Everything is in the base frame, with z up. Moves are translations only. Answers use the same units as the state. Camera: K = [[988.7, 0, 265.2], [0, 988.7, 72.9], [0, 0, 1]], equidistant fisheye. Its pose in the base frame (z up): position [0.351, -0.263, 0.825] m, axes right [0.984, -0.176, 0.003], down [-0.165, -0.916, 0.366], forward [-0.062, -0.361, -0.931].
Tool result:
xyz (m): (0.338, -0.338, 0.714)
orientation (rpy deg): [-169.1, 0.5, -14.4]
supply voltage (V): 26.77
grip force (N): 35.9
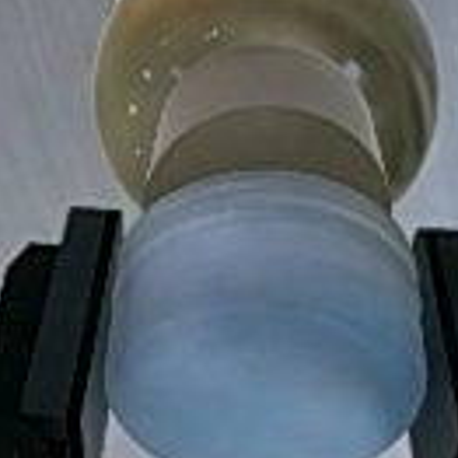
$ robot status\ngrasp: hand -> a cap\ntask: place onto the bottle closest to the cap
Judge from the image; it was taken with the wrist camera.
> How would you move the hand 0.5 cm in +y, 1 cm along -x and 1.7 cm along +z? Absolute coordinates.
(0.328, -0.333, 0.731)
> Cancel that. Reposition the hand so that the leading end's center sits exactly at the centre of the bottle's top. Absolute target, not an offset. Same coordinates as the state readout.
(0.339, -0.333, 0.706)
